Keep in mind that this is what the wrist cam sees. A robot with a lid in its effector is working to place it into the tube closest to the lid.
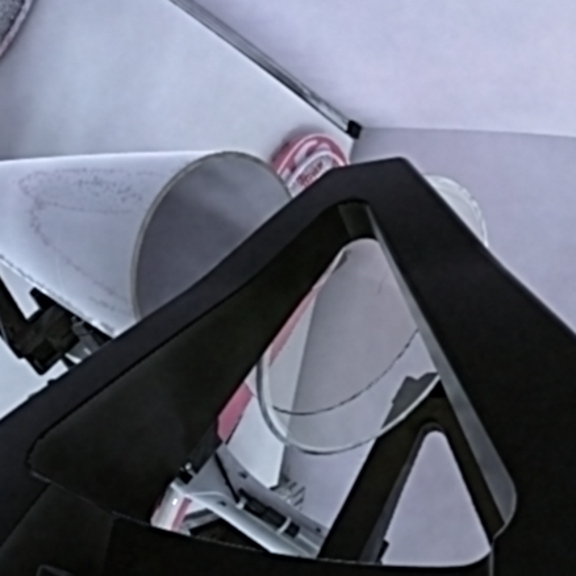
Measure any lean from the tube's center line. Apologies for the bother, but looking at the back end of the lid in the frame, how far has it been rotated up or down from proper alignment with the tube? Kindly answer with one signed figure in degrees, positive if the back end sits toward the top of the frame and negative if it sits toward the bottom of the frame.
-16°

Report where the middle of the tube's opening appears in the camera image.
(231, 269)

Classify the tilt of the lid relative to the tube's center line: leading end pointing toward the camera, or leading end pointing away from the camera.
away

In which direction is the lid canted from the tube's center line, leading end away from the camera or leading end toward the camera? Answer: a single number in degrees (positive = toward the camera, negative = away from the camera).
-11

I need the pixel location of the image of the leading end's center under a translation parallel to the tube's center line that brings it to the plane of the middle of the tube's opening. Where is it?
(232, 272)

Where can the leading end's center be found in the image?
(354, 302)

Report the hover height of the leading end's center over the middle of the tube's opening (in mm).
40.3 mm

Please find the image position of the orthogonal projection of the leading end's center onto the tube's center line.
(353, 299)

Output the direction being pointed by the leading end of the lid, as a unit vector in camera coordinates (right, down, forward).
[-0.69, -0.36, 0.62]

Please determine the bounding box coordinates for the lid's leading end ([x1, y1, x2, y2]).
[232, 169, 441, 413]

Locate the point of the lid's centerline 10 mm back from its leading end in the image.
(384, 322)

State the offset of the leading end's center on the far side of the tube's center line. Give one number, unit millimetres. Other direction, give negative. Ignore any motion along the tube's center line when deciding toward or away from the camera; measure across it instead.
0.5
